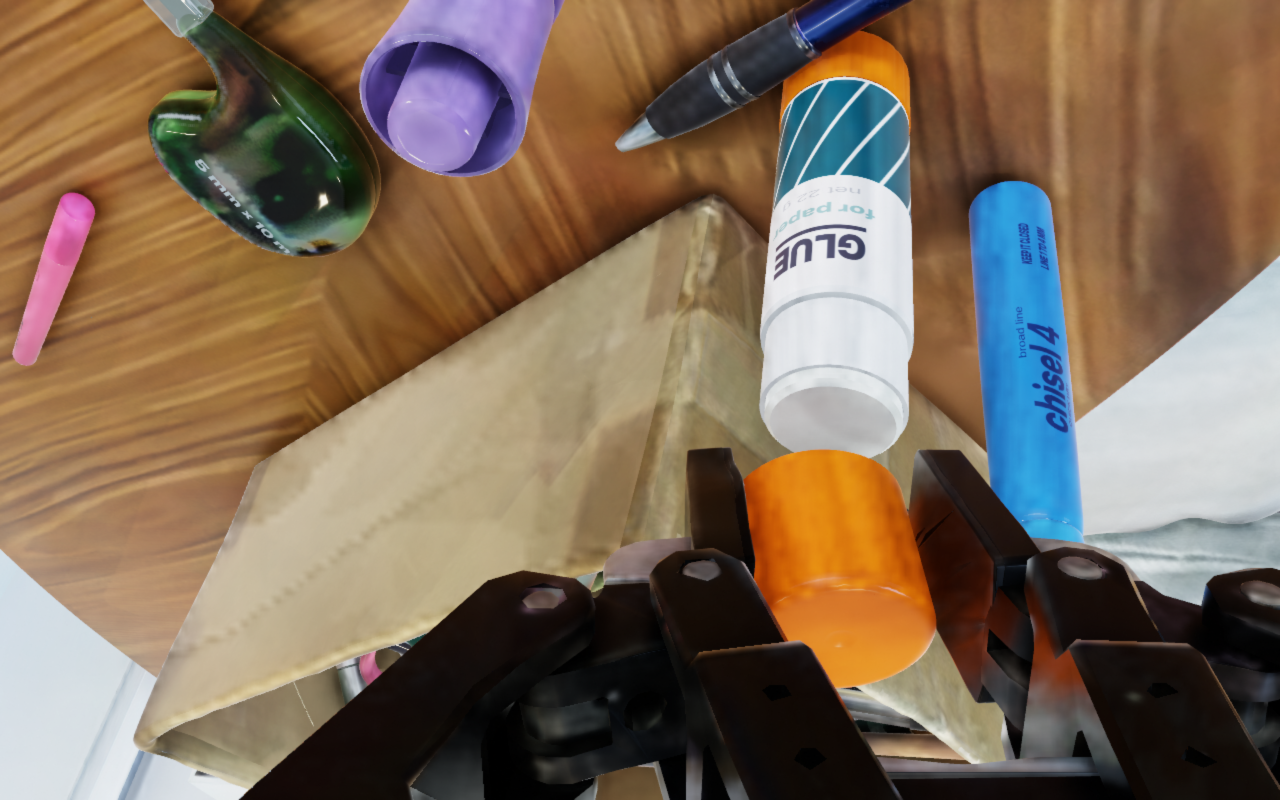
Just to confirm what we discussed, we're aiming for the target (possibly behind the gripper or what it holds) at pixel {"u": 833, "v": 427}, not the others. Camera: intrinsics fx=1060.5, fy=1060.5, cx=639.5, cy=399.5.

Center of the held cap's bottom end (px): x=815, y=507
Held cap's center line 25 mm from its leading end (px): x=836, y=639
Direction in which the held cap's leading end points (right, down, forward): [0.00, -0.67, 0.74]
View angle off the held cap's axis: 49 deg
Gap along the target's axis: 15.0 mm
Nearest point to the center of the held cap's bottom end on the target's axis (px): x=829, y=501
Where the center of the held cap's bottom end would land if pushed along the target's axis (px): x=819, y=433
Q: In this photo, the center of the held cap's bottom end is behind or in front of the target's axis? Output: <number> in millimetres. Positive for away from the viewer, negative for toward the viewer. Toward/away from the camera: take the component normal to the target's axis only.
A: 2.1
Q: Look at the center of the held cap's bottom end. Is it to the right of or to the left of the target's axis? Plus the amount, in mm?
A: Left, 2.2 mm
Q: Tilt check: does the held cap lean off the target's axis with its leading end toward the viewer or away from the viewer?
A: Away
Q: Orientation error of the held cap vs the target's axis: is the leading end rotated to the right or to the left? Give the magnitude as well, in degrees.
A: Left, 10 deg
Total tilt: 13 deg
